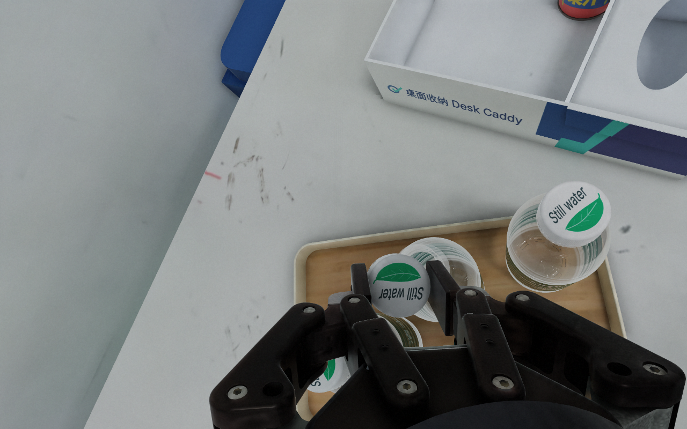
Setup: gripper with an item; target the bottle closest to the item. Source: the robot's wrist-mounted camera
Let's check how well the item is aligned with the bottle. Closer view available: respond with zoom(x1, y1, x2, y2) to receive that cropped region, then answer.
zoom(340, 220, 470, 350)
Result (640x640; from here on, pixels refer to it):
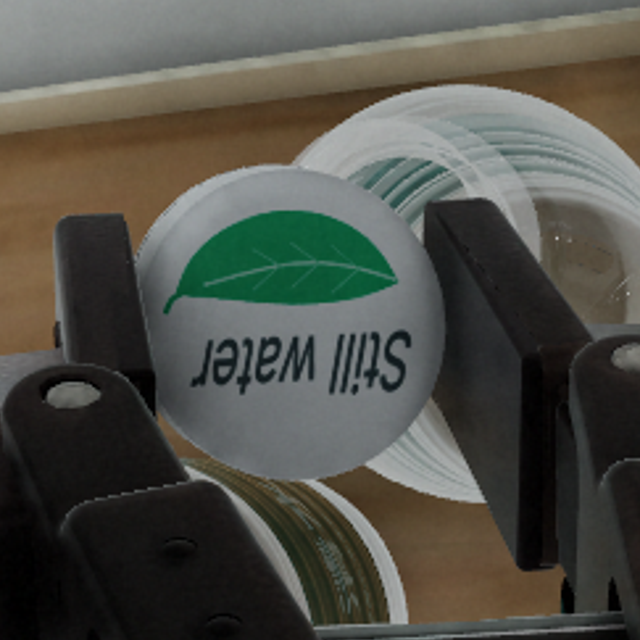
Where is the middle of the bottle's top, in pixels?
(377, 227)
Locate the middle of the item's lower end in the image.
(272, 315)
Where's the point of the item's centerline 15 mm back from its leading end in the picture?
(292, 323)
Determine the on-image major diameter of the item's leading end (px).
303 px
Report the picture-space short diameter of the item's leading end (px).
295 px
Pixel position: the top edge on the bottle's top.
(372, 116)
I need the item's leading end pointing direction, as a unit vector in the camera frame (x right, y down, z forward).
[0.00, 0.12, 0.99]
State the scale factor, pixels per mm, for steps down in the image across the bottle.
8.8
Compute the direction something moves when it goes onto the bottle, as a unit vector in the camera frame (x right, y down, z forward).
[0.36, 0.25, 0.90]
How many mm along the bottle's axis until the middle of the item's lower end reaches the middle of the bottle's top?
Can't tell exactly from nearly end-on: probably 3 to 26 mm. A side view would help.
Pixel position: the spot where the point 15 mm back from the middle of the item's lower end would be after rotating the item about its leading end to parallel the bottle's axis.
(237, 302)
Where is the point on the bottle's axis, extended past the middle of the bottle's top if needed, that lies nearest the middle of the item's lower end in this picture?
(358, 214)
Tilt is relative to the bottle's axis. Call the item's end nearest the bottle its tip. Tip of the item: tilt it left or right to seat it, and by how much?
Right by 21°
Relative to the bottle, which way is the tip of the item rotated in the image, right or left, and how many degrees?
Left, 21 degrees
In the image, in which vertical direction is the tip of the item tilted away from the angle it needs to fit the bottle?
Up
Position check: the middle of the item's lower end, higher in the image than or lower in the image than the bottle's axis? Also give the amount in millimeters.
lower, 10 mm
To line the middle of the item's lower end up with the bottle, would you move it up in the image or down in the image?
up
